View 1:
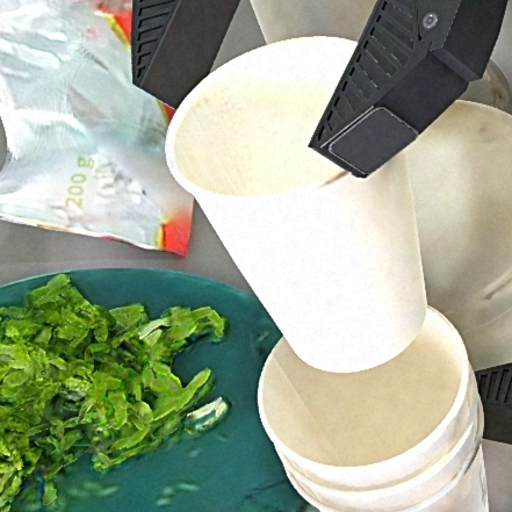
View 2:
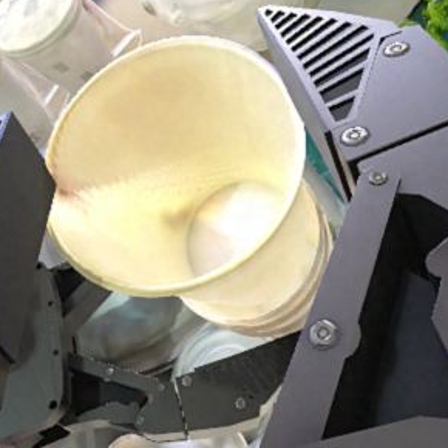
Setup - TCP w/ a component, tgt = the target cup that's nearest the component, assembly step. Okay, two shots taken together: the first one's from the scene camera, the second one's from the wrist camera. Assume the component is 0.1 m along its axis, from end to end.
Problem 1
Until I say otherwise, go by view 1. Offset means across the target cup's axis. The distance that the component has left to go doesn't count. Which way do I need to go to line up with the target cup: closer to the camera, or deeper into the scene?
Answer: Closer to the camera.
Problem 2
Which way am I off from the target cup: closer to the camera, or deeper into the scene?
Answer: Deeper into the scene.
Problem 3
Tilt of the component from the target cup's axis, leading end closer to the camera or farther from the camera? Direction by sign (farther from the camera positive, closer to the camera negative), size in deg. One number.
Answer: -6
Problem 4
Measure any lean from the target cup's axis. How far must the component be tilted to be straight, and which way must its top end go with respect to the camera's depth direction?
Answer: 6 degrees, top end toward the camera
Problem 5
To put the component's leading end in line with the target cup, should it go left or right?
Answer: left
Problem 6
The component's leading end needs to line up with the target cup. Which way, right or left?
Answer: left
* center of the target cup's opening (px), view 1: (361, 379)
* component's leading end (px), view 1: (357, 318)
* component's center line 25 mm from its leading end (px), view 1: (339, 271)
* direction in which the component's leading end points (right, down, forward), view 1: [0.28, 0.67, 0.69]
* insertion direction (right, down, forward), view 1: [0.27, 0.59, 0.76]
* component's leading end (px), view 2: (246, 242)
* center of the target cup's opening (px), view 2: (240, 234)
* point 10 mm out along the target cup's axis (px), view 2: (232, 227)
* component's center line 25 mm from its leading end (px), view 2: (231, 225)
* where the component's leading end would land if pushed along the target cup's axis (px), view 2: (259, 255)
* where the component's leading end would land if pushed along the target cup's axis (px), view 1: (369, 347)
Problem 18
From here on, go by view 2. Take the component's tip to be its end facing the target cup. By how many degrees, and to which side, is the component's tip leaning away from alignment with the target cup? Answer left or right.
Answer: 6 degrees, left
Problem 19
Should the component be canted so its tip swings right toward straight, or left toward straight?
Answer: Right
